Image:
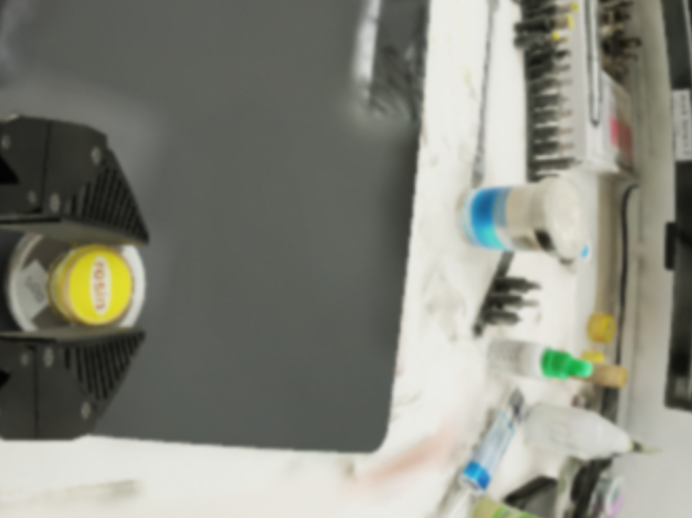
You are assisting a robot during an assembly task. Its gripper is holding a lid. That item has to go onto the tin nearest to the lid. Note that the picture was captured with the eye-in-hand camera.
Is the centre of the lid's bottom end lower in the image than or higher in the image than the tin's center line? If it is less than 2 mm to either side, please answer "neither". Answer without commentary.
neither
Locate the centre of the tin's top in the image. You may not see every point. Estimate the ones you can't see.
(87, 286)
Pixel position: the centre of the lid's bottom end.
(91, 285)
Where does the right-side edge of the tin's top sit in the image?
(120, 285)
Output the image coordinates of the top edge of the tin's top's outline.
(86, 251)
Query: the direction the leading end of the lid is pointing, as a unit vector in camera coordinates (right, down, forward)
[-0.73, -0.09, 0.68]
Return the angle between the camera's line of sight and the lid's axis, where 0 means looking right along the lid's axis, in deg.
24°
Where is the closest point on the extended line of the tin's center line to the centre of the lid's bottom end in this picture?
(90, 286)
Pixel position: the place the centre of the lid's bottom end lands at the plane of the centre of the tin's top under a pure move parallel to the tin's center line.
(88, 285)
